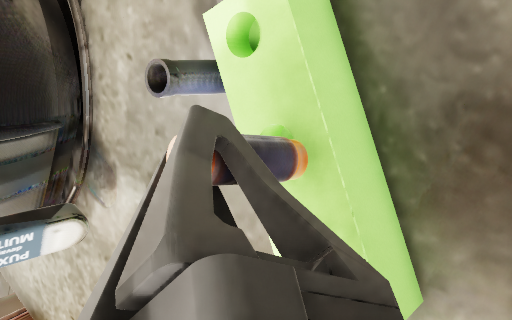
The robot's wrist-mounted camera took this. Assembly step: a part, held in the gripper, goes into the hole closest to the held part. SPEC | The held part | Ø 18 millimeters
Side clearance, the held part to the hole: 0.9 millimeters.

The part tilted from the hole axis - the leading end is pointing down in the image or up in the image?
down
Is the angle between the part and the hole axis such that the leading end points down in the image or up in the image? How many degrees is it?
down, 9°
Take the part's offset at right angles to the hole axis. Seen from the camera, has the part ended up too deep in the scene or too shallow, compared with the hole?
Too shallow
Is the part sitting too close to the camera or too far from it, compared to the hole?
Too close
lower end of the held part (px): (292, 159)
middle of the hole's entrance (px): (276, 146)
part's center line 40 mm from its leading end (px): (221, 159)
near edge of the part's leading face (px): (308, 155)
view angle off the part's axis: 37°
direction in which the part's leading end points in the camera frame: [0.66, 0.00, 0.75]
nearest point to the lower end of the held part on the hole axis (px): (264, 149)
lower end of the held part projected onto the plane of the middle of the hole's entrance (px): (303, 156)
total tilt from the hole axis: 9°
